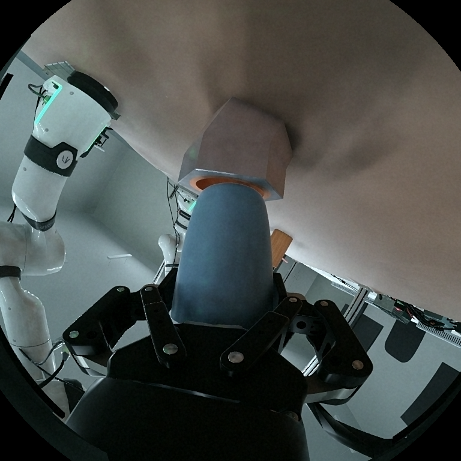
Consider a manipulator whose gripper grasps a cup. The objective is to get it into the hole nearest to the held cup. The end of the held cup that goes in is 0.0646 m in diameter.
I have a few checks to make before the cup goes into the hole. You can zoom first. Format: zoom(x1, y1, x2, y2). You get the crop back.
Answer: zoom(80, 90, 360, 370)
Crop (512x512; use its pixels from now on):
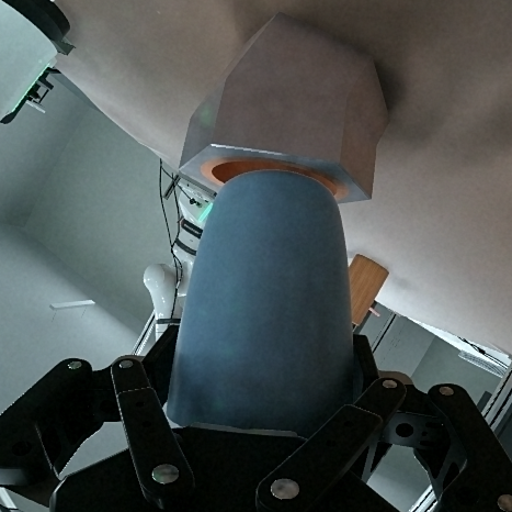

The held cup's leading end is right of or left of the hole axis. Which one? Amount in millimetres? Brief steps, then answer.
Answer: Leading end at (277, 192), hole at (274, 183)
Gap along the axis ≈ 7.4 mm
Pushed straight in, it lands at (280, 177)
Its miss has a component of 5.2 px right
Scale that way ≈ 1.99 px/mm
Offset = 5.2 / 1.99 = 2.6 mm
Final answer: Right, 2.6 mm

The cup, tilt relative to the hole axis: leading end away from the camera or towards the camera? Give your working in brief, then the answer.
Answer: If it were straight, the cup would be seen about 76° from end-on
It's seen about 64° from end-on
Its tail end leans 76 - 64 = 12° towards the camera, so its leading end points away from the camera
Final answer: Away

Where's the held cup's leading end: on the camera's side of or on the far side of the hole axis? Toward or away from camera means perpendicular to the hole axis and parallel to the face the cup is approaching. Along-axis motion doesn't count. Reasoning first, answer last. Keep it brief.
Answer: Leading end at (277, 192), hole at (274, 183)
Gap along the axis ≈ 7.4 mm
Pushed straight in, it lands at (280, 177)
Its miss has a component of 6.5 px towards the camera
Scale that way ≈ 0.53 px/mm
Offset = 6.5 / 0.53 = 12.3 mm
Final answer: Camera's side

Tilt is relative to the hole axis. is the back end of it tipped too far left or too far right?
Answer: right

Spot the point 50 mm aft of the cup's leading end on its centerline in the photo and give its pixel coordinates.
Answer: (269, 295)

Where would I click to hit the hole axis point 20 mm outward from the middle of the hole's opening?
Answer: (267, 220)

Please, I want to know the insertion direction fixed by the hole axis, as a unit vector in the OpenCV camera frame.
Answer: [0.16, -0.99, 0.06]

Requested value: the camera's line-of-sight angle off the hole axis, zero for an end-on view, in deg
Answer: 75°

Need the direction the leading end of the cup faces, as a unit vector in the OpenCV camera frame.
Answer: [0.08, -0.96, 0.27]

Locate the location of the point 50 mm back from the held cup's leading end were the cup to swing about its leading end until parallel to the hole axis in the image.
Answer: (261, 295)
